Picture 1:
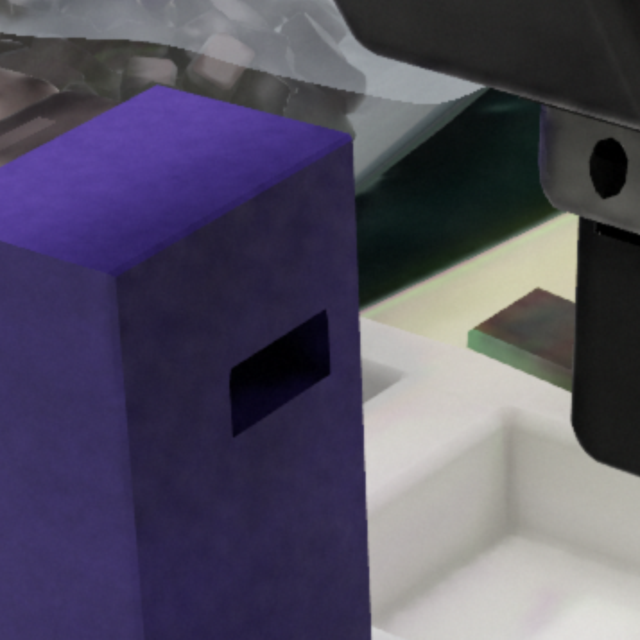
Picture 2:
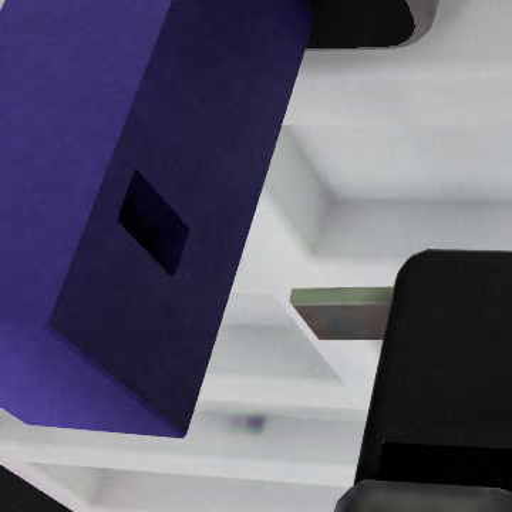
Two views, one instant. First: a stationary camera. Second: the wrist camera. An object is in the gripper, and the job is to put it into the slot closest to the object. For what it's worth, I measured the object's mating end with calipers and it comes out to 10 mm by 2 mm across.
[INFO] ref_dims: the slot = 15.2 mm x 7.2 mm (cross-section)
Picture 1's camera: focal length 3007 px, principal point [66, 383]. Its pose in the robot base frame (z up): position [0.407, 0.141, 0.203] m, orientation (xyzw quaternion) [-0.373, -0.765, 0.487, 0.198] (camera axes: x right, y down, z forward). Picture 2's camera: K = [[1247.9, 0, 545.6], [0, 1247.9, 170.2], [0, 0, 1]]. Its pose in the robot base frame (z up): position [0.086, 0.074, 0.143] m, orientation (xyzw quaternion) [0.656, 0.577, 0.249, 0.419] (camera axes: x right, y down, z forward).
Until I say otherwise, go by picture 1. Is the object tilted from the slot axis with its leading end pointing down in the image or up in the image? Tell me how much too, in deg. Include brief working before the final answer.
Leading end at [501, 316]
10 mm back along its center line: [596, 355]
If it were straight, that would be at [599, 344]
The difference has a component of 11.7 px down in the image
At about 11.64 px/mm, that's 11.7 / 11.64 = 1.0 mm
Its back end leans asin(1.0 / 10) = 6° that way, so its leading end points up in the image
Final answer: 6° up
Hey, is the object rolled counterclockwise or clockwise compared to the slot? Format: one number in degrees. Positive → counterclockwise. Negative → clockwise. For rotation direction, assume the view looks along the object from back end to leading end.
1
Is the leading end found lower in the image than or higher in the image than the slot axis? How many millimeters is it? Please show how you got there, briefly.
Leading end at [501, 316], slot at [280, 372]
Gap along the axis ≈ 23.9 mm
Pushed straight in, it lands at [286, 253]
Its miss has a component of 114.9 px up in the image
Scale that way ≈ 10.69 px/mm
Offset = 114.9 / 10.69 = 10.7 mm
Final answer: 10.7 mm higher
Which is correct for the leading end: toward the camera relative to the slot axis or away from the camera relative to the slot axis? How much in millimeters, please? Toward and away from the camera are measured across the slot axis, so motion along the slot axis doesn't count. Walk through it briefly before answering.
Picture 1: leading end at [501, 316], slot at [280, 372]
Picture 2: leading end at [304, 315], slot at [155, 224]
Let g be the gap along the axis, d the offset away from picture 1's camera, and s the offset downward in picture 1
s ≈ -10.7 mm
In picture 1 it looks 17.0 mm out along the axis: 0.83 g + 0.56 d + 0.01 s = 17.0
In picture 2 it looks 9.5 mm across the axis (down is positive): -0.87 d - 0.49 s = 9.5
Solving: g = 23.9 mm, d = -4.9 mm
Final answer: 4.9 mm toward
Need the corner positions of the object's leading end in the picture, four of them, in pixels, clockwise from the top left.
[468, 328], [536, 284], [534, 304], [466, 347]
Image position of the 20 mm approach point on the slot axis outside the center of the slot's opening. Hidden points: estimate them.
[456, 428]
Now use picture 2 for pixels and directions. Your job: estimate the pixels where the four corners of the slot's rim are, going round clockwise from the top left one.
[135, 167], [190, 229], [173, 278], [116, 220]
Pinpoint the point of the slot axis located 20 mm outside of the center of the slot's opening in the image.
[304, 231]
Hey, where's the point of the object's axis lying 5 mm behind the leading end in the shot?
[347, 314]
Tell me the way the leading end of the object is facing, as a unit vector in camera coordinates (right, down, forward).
[-0.99, 0.03, 0.16]
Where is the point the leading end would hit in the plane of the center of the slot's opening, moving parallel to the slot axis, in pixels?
[117, 304]
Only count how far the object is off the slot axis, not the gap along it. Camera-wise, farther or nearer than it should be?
Nearer
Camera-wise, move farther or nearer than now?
Farther
